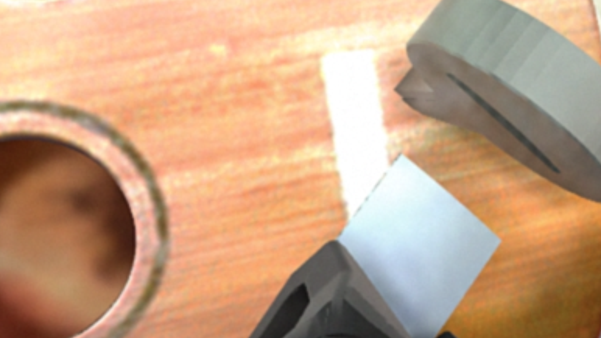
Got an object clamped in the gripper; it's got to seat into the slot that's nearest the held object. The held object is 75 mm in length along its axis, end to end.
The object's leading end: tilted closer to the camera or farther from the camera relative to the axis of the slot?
farther
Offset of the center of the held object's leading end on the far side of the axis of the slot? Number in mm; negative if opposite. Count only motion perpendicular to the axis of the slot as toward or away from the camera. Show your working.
Leading end at (452, 198), slot at (507, 125)
Gap along the axis ≈ 20.9 mm
Pushed straight in, it lands at (504, 129)
Its miss has a component of 5.3 px farther from the camera
Scale that way ≈ 0.86 px/mm
Offset = 5.3 / 0.86 = 6.2 mm
Answer: +6.2
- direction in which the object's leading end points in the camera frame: [0.58, -0.77, 0.25]
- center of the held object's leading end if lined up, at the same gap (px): (454, 195)
